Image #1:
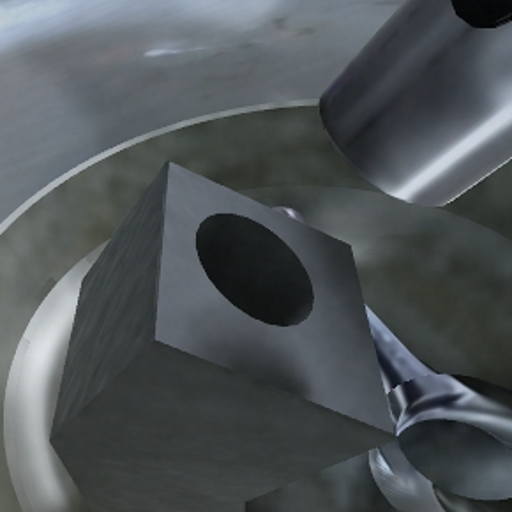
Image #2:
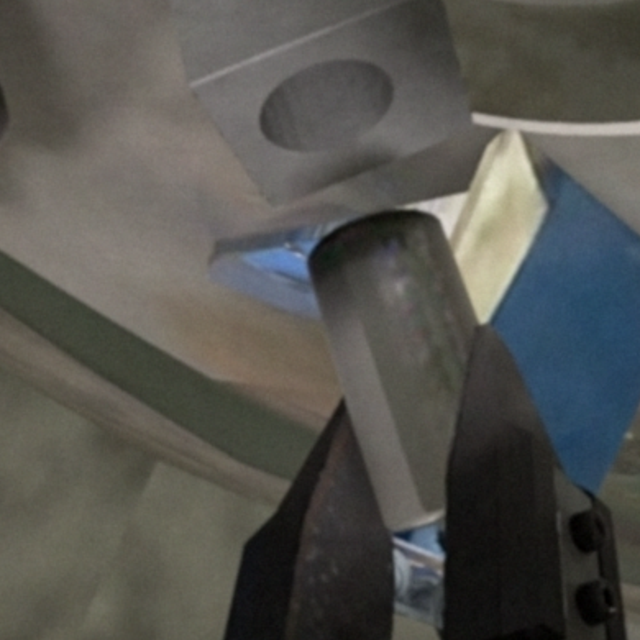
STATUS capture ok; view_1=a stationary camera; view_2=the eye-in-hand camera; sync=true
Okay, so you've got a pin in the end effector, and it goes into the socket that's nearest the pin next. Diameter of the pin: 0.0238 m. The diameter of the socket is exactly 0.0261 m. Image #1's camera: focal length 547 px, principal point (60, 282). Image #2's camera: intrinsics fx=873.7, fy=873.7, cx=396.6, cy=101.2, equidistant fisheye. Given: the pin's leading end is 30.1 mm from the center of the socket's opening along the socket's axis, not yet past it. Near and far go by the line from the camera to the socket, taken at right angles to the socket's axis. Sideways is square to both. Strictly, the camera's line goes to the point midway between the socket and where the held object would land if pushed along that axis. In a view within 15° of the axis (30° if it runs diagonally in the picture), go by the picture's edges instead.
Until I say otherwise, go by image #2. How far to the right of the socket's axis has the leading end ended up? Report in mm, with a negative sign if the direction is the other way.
0
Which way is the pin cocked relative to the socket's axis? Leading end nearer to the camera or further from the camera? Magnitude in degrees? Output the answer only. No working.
4° nearer
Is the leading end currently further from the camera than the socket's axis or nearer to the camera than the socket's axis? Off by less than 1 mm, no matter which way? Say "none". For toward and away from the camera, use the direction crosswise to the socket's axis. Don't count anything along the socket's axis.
none
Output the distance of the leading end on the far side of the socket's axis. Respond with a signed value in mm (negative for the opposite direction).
0
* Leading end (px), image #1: (382, 146)
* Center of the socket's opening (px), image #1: (255, 266)
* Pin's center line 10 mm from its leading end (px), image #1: (442, 93)
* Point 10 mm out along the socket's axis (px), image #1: (291, 233)
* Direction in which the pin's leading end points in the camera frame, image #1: [-0.33, 0.52, 0.79]
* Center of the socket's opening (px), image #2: (327, 108)
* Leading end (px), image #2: (373, 242)
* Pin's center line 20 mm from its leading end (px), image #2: (409, 350)
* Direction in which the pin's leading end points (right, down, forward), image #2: [-0.30, -0.79, 0.54]
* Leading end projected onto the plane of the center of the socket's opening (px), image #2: (325, 107)
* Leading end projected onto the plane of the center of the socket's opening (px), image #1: (254, 264)
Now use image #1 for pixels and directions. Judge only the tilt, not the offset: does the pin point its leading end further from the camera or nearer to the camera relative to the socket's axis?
Further
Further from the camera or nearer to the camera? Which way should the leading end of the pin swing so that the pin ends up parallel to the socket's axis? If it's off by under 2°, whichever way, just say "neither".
Nearer
